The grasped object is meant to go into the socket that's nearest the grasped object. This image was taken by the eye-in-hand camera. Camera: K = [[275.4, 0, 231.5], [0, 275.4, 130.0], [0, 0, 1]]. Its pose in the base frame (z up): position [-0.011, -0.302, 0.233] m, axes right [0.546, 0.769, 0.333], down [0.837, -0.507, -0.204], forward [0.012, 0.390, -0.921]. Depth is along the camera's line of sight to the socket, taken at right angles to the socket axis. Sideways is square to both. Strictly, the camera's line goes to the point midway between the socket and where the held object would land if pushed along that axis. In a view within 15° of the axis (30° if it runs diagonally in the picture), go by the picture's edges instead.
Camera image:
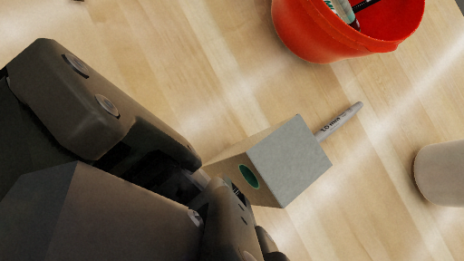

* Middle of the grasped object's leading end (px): (234, 188)
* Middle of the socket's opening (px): (248, 176)
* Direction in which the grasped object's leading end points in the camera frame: [0.70, -0.61, 0.38]
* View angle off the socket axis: 70 degrees
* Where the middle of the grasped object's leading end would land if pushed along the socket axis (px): (248, 176)
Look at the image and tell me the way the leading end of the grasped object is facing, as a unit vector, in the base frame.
[-0.12, 0.99, 0.00]
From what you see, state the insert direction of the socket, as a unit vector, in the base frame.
[0.00, 1.00, 0.00]
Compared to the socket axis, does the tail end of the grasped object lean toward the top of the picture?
No
